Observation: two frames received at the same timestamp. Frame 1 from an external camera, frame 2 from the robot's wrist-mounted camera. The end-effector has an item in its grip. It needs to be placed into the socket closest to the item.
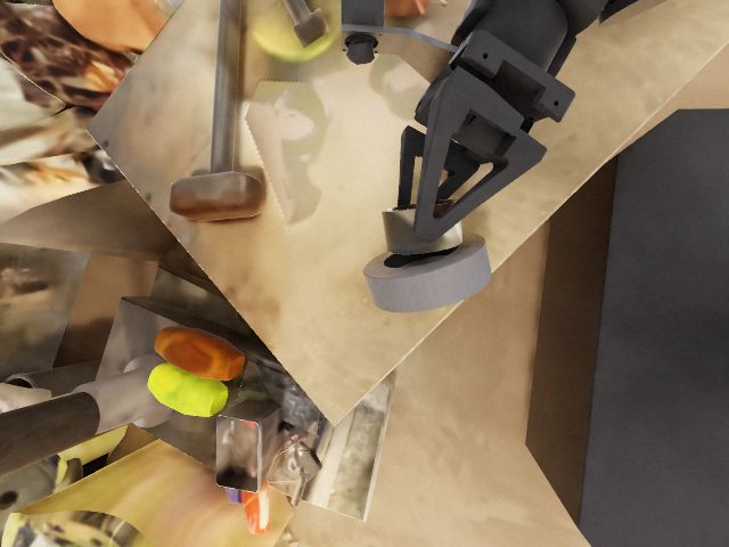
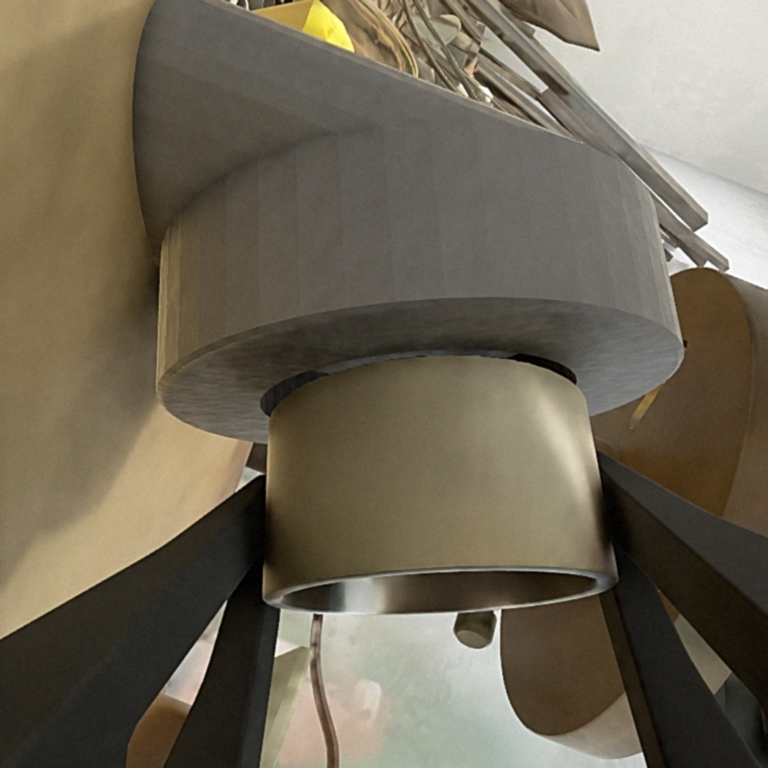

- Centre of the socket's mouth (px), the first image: x=420, y=252
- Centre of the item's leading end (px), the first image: x=423, y=245
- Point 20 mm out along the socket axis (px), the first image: x=413, y=227
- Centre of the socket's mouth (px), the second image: x=417, y=401
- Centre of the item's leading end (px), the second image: x=426, y=425
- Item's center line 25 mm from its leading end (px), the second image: x=436, y=568
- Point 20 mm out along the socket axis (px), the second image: x=425, y=509
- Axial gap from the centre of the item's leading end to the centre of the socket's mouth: 5.4 mm
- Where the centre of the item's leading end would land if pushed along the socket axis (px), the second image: x=423, y=396
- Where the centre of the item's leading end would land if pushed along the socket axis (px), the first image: x=425, y=251

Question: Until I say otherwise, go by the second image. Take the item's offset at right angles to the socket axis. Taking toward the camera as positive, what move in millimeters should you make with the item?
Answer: -3.6 mm

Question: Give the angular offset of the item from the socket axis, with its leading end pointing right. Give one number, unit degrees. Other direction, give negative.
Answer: 1

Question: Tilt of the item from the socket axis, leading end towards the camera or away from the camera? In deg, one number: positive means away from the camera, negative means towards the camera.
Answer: 9

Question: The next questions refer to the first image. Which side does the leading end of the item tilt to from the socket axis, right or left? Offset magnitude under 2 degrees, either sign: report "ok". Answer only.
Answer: Left

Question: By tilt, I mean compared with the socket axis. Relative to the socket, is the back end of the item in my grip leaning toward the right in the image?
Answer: Yes

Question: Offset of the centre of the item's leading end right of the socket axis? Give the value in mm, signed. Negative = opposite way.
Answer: 3.8

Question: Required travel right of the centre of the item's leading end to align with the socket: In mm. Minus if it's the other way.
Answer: -3.8
